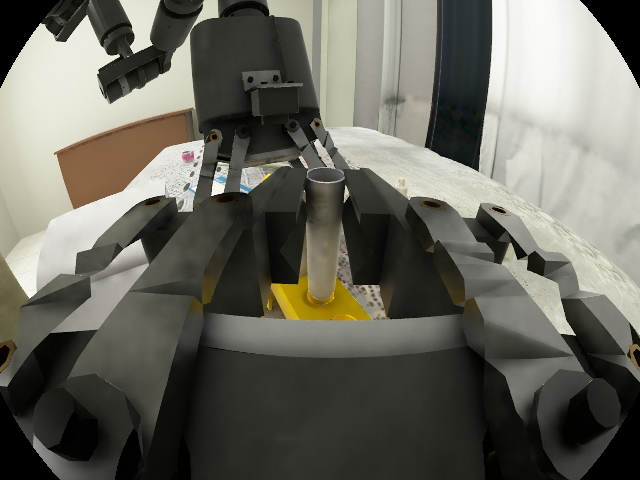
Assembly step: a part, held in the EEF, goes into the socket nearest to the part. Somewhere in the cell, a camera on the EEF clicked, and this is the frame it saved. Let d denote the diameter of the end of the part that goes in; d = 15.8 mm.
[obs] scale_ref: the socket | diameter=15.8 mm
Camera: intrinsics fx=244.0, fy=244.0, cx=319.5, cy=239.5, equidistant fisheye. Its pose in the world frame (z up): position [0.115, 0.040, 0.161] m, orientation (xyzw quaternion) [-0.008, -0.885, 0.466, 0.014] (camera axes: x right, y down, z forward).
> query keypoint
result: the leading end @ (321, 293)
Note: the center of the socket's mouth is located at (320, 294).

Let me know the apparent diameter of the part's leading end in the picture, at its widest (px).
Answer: 22 px
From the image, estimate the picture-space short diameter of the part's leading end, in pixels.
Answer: 17 px
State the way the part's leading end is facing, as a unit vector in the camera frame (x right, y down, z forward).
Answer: [-0.02, 0.78, 0.62]
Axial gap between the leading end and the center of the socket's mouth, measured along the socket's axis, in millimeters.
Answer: 1.4 mm
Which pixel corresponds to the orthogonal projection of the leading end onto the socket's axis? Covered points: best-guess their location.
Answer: (320, 292)
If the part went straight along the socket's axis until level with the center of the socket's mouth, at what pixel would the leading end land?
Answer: (321, 294)
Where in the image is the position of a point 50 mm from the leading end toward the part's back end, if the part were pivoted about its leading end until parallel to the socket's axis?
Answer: (323, 221)
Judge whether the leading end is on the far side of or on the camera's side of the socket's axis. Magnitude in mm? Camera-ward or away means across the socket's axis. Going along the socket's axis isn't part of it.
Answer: Camera's side, 0.5 mm
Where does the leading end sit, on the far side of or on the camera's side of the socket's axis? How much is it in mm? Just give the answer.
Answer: Camera's side, 0.5 mm
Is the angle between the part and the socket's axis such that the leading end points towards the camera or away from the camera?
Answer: Away
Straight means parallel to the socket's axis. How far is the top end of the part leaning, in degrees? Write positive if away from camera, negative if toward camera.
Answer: -4°
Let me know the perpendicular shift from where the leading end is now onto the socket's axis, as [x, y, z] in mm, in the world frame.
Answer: [0.3, -0.5, 0.0]
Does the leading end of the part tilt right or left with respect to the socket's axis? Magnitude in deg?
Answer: 0°
